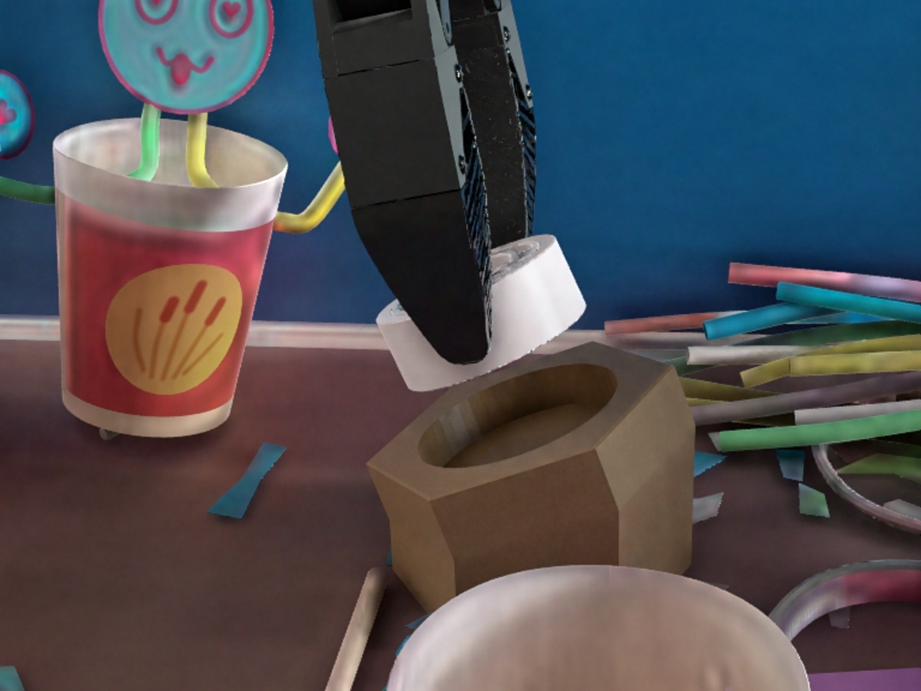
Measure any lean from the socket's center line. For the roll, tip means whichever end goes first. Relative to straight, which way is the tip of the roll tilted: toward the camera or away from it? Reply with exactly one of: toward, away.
toward
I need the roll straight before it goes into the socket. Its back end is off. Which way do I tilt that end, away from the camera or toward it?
Toward the camera.
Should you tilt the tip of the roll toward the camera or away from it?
away
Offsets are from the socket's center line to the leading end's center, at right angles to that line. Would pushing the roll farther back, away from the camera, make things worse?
No
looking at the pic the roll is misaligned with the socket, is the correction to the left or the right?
to the left
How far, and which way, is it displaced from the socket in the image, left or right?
2 mm right
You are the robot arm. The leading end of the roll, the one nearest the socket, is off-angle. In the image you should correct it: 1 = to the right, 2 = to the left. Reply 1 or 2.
2
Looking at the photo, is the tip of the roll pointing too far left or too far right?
It's pointing too far right.
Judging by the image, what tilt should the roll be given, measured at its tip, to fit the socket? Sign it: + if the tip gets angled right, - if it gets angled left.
-4°
